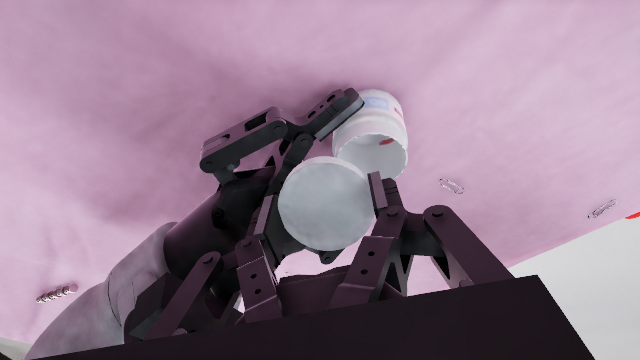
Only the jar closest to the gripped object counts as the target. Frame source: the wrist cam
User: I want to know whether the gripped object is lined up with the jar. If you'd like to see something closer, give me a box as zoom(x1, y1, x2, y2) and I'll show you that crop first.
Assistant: zoom(200, 50, 440, 290)
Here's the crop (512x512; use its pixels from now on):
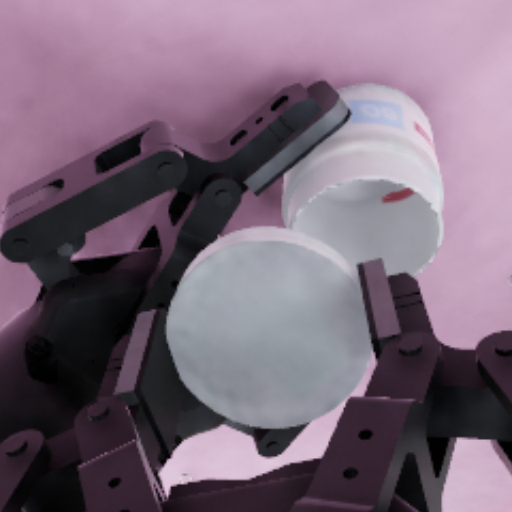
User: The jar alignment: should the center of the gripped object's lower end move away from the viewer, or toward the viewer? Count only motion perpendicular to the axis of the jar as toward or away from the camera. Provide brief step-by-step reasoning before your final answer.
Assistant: Leading end at [270, 319], jar at [363, 238]
Gap along the axis ≈ 26.6 mm
Pushed straight on, it lands at [273, 253]
Its miss has a component of 13.7 px away from the viewer
Scale that way ≈ 2.48 px/mm
Offset = 13.7 / 2.48 = 5.5 mm
Final answer: toward
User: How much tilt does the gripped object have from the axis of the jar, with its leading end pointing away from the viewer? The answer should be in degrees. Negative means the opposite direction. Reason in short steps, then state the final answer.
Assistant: Leading end at [270, 319]
10 mm back along its center line: [268, 334]
If it were straight, that would be at [269, 346]
The difference has a component of 10.1 px toward the viewer
At about 2.45 px/mm, that's 10.1 / 2.45 = 4.1 mm
Its rear end leans asin(4.1 / 10) = 24° that way, so its leading end points away from the viewer
Final answer: 24
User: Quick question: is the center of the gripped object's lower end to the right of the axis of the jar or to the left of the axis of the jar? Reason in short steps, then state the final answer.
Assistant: Leading end at [270, 319], jar at [363, 238]
Gap along the axis ≈ 26.6 mm
Pushed straight on, it lands at [273, 253]
Its miss has a component of 89.8 px to the left
Scale that way ≈ 3.37 px/mm
Offset = 89.8 / 3.37 = 26.6 mm
Final answer: left
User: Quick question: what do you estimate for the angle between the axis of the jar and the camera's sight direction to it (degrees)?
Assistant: 42
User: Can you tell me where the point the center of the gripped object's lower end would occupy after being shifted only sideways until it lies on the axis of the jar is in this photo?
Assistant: [368, 304]
